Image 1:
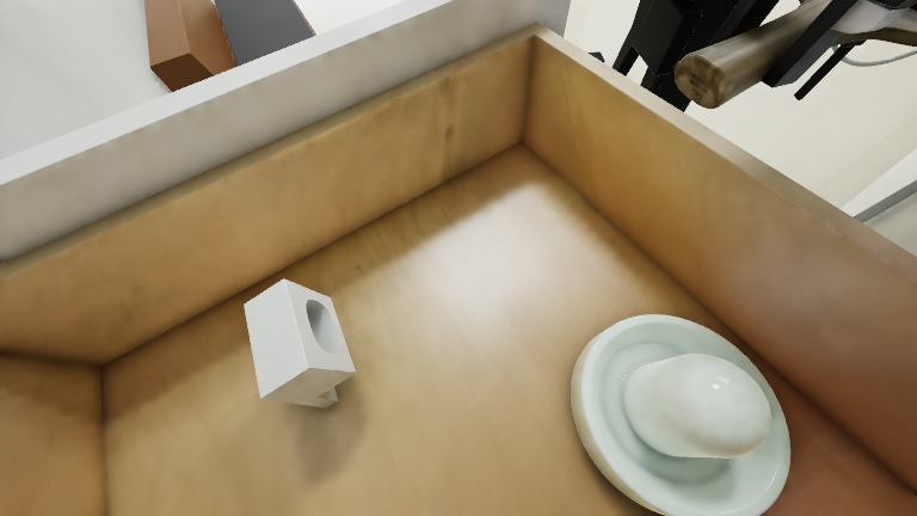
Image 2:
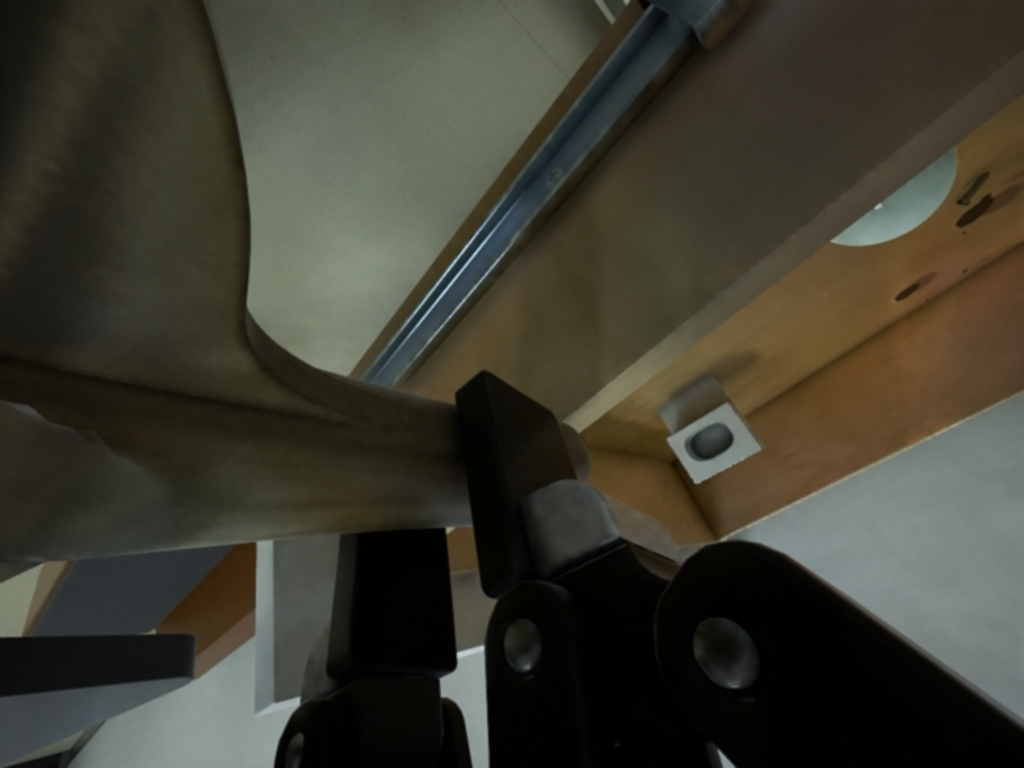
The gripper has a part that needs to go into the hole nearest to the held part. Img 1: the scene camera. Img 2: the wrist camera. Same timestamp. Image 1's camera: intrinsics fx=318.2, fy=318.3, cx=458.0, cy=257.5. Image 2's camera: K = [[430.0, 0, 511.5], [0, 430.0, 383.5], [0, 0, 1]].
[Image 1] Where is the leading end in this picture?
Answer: [697, 83]
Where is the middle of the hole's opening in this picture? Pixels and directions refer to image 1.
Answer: [323, 325]
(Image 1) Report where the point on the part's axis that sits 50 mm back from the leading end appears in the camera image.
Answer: [782, 42]
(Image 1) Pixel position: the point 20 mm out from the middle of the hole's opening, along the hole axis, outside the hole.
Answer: [354, 306]
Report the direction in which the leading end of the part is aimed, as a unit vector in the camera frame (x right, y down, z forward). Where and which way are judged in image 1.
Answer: [-0.90, 0.43, -0.02]
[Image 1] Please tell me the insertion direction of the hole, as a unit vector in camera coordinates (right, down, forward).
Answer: [-0.84, 0.54, 0.04]
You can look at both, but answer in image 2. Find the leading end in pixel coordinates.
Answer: [537, 474]
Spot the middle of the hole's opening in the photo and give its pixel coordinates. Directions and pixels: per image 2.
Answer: [708, 441]
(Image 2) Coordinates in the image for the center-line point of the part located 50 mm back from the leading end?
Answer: [393, 463]
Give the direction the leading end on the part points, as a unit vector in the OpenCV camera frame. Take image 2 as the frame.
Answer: [0.54, 0.21, 0.81]
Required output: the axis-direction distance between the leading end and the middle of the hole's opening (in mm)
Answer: 234.1 mm
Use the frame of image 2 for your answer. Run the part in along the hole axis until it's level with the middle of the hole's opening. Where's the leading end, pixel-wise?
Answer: [703, 442]
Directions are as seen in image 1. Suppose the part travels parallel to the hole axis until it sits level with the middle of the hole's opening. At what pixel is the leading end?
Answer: [323, 321]
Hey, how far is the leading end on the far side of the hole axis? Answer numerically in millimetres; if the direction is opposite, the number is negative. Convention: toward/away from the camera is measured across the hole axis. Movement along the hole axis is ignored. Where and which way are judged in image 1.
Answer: 2.4
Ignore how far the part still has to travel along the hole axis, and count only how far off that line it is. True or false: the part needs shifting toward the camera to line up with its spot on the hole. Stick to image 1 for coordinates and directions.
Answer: True
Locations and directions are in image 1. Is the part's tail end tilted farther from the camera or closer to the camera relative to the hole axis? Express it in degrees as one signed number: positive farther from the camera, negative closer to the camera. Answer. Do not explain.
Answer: 3
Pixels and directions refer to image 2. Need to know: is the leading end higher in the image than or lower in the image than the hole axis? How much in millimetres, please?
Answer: Lower, 0.5 mm
